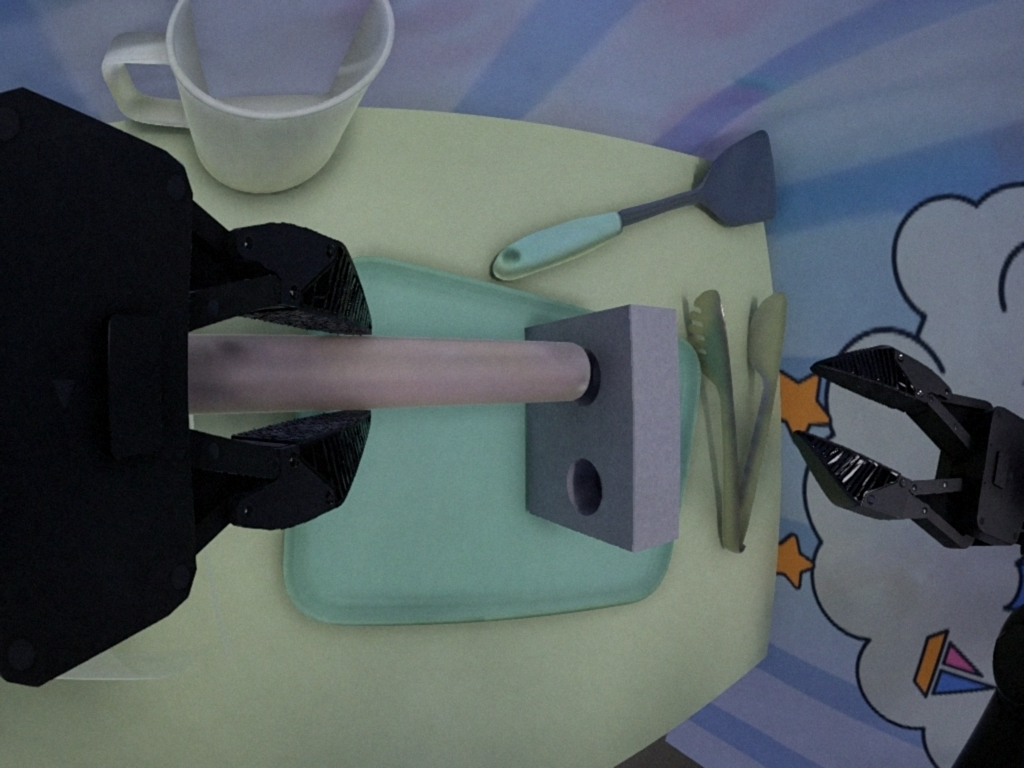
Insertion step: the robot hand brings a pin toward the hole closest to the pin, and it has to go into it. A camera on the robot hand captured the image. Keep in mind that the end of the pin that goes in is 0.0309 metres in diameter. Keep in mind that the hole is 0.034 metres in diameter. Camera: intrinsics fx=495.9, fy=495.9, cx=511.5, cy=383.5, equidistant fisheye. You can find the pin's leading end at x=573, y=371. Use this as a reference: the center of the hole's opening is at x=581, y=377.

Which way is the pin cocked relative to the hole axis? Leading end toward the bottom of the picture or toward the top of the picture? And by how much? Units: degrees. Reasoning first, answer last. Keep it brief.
Leading end at x=573, y=371
50 mm back along its center line: x=489, y=371
If it were straight, that would be at x=486, y=372
The difference has a component of 0.8 px toward the top of the picture
At about 2.15 px/mm, that's 0.8 / 2.15 = 0.4 mm
Its back end leans asin(0.4 / 50) = 0° that way
So: 0 degrees

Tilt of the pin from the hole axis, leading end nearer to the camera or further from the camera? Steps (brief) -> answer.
If it were straight, the pin would be seen about 54° from end-on
It's seen about 50° from end-on
Its back end leans 54 - 50 = 4° nearer to the camera, so its leading end points further from the camera
So: further

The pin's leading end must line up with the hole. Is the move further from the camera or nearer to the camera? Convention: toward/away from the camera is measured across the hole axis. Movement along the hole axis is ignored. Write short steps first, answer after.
Leading end at x=573, y=371, hole at x=581, y=377
Gap along the axis ≈ 13.7 mm
Pushed straight in, it lands at x=593, y=371
Its miss has a component of 12.3 px nearer to the camera
Scale that way ≈ 1.11 px/mm
Offset = 12.3 / 1.11 = 11.1 mm
So: further
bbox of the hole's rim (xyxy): [564, 347, 600, 407]
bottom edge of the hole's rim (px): x=581, y=408
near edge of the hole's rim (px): x=600, y=377
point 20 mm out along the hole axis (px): x=551, y=377
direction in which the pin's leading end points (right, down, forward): [0.84, -0.02, 0.54]
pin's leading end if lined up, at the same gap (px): x=561, y=377
